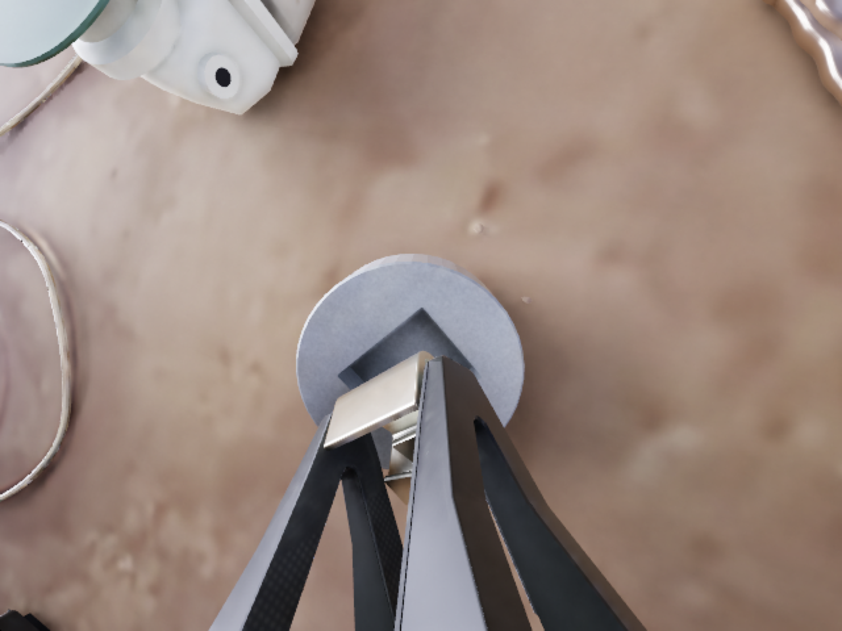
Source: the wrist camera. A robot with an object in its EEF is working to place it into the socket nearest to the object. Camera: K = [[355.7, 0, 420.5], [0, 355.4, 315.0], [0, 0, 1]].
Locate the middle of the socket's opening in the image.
[409, 376]
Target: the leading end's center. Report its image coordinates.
[407, 393]
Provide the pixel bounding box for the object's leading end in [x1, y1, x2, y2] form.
[340, 346, 477, 429]
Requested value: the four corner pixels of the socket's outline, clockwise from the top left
[336, 375], [422, 306], [482, 377], [397, 438]
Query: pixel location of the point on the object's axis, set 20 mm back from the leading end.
[401, 459]
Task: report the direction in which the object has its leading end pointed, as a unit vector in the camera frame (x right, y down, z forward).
[0.05, -0.65, 0.76]
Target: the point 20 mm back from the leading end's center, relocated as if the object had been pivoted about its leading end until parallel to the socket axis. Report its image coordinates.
[403, 433]
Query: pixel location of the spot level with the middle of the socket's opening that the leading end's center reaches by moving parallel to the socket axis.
[410, 369]
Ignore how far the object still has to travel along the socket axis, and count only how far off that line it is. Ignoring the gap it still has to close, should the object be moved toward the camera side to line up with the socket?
No
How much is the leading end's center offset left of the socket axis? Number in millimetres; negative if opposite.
-0.2
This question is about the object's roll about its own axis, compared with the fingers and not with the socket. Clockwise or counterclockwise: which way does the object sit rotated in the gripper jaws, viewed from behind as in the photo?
Counterclockwise
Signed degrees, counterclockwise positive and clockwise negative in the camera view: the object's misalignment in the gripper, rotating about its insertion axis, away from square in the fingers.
2°
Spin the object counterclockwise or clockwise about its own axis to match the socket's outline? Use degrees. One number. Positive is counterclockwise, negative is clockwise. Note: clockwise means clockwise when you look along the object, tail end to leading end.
0
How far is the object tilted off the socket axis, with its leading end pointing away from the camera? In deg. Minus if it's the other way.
-26
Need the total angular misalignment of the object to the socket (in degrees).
26°
